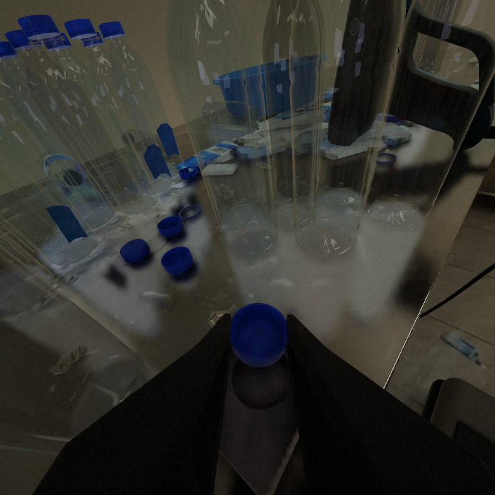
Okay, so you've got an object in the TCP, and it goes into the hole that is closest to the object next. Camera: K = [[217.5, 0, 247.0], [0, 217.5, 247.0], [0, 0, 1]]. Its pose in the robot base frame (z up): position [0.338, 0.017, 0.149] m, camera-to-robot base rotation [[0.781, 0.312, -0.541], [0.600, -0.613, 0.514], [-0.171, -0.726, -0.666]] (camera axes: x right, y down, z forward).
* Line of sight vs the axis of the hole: 19 deg
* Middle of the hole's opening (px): (259, 370)
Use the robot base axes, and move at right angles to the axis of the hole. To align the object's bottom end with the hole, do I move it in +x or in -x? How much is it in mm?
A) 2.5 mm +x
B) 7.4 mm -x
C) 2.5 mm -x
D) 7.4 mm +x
D
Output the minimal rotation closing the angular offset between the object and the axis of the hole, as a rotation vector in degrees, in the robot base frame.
[5, -7, 0]
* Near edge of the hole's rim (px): (271, 407)
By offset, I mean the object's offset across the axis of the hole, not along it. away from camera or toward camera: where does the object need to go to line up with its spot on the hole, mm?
toward camera, 12.3 mm
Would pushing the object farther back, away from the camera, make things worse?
Yes
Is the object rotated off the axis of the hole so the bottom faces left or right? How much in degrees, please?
8 deg left
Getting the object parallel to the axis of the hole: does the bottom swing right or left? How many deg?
8 deg right
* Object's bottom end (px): (258, 338)
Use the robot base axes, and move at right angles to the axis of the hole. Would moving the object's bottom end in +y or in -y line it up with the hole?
-y
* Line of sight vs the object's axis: 24 deg
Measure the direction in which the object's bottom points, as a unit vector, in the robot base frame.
[-0.13, -0.08, -0.99]
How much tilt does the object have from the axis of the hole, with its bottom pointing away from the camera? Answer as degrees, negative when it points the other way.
3
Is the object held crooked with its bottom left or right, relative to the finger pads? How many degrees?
0 deg
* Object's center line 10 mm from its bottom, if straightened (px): (255, 329)
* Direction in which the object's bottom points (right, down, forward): [0.02, 0.73, 0.68]
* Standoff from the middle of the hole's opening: 7.7 mm
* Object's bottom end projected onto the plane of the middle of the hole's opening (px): (260, 344)
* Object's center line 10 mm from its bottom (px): (258, 329)
